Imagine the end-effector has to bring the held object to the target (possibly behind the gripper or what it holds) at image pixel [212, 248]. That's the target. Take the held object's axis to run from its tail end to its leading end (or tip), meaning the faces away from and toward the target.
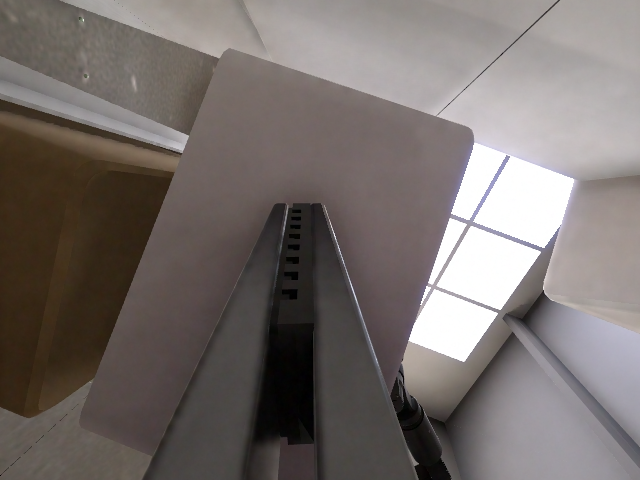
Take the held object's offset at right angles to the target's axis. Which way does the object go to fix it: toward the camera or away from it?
Toward the camera, 18.6 mm.
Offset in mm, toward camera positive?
-18.6 mm
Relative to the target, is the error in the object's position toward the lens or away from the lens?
Away from the lens
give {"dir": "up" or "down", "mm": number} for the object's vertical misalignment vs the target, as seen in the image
{"dir": "up", "mm": 11.3}
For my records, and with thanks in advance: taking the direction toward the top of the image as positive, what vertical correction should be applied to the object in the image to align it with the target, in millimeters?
-11.3 mm
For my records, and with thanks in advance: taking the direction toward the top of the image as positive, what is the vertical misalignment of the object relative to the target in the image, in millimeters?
+11.3 mm
